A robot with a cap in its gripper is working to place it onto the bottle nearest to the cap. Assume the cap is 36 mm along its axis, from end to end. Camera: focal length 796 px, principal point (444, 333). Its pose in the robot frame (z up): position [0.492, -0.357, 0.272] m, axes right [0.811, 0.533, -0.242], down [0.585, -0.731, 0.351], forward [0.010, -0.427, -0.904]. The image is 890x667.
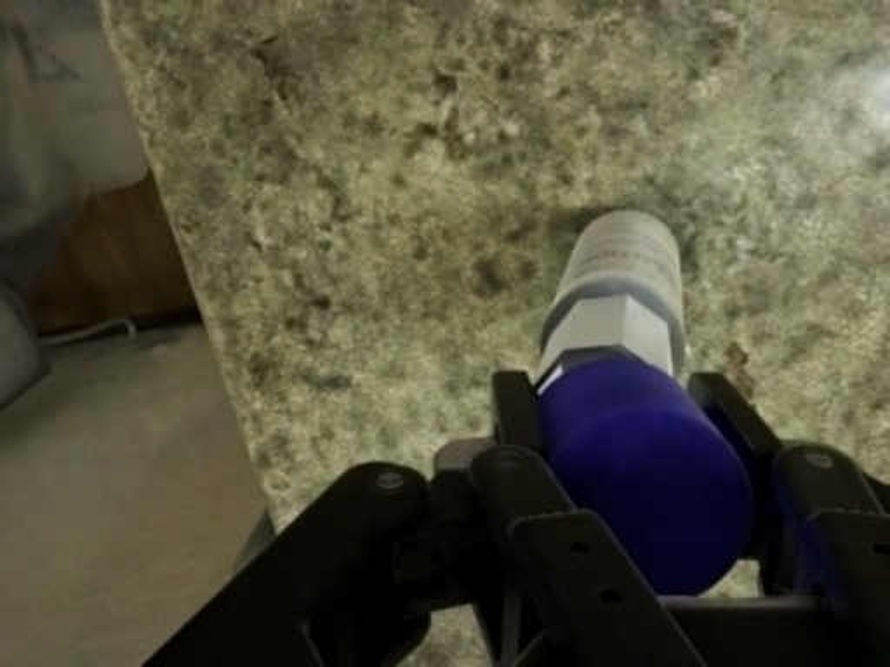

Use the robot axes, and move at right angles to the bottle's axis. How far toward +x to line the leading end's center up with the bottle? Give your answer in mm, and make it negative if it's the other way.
-4.4
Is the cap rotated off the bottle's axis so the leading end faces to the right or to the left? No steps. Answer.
left
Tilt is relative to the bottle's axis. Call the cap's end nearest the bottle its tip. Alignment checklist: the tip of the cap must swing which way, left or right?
right
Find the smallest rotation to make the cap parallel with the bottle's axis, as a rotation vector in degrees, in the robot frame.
[13, -7, 0]
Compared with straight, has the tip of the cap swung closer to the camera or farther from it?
farther
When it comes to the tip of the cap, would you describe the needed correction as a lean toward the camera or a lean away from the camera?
Toward
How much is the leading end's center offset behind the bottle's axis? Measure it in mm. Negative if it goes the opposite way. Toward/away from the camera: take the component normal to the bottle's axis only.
3.6
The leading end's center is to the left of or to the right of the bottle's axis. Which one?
right
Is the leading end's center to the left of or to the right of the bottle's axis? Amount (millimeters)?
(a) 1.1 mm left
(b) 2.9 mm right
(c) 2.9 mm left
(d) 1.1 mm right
b
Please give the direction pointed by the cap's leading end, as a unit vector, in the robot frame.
[-0.13, -0.22, -0.97]
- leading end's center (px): (611, 442)
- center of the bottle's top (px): (600, 408)
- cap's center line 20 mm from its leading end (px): (632, 485)
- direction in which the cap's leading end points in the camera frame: [0.01, -0.25, 0.97]
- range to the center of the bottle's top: 17.2 cm
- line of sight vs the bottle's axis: 26 degrees
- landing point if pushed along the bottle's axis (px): (613, 426)
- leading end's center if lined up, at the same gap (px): (598, 424)
